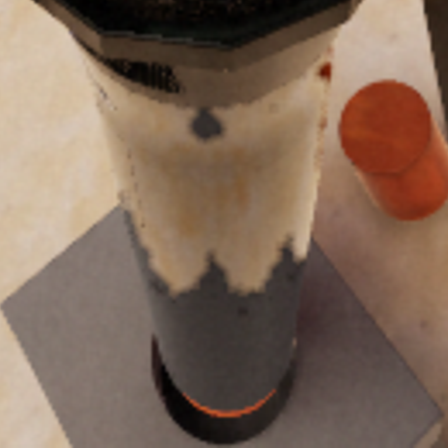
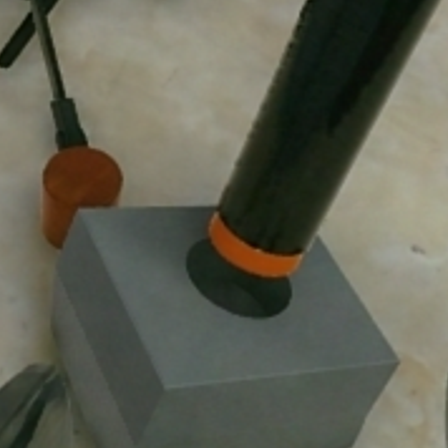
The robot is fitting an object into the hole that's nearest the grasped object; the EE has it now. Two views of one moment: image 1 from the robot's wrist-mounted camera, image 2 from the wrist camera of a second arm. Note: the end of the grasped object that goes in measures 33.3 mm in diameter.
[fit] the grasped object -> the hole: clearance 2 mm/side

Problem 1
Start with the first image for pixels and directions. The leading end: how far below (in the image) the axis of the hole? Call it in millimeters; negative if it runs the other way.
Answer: -0.1
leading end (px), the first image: (226, 338)
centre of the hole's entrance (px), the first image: (223, 351)
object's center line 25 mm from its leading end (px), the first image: (224, 308)
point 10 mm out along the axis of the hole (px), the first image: (220, 341)
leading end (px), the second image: (253, 245)
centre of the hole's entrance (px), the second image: (239, 276)
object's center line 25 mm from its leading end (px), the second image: (282, 185)
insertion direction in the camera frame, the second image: [-0.36, 0.77, 0.52]
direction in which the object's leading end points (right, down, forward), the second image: [-0.36, 0.81, 0.47]
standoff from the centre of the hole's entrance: 12.4 mm
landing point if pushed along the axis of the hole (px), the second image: (239, 273)
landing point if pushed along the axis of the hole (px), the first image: (230, 351)
